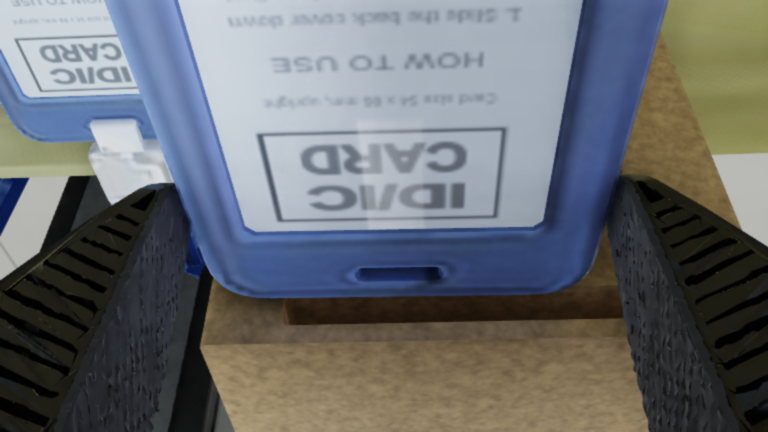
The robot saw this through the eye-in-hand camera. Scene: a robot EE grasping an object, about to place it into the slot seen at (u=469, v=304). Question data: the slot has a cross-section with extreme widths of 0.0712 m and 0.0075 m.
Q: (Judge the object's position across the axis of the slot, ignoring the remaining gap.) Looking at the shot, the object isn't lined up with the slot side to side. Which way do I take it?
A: Right
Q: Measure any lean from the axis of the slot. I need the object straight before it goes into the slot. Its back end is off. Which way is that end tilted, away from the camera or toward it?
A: Toward the camera.
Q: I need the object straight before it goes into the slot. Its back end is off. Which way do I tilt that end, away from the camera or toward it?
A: Away from the camera.
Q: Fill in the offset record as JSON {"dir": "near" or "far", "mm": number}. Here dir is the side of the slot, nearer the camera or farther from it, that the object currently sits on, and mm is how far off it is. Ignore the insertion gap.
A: {"dir": "far", "mm": 1.3}
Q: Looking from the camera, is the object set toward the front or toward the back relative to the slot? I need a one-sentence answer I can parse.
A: It is set toward the back.
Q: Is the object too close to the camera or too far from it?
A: Too far
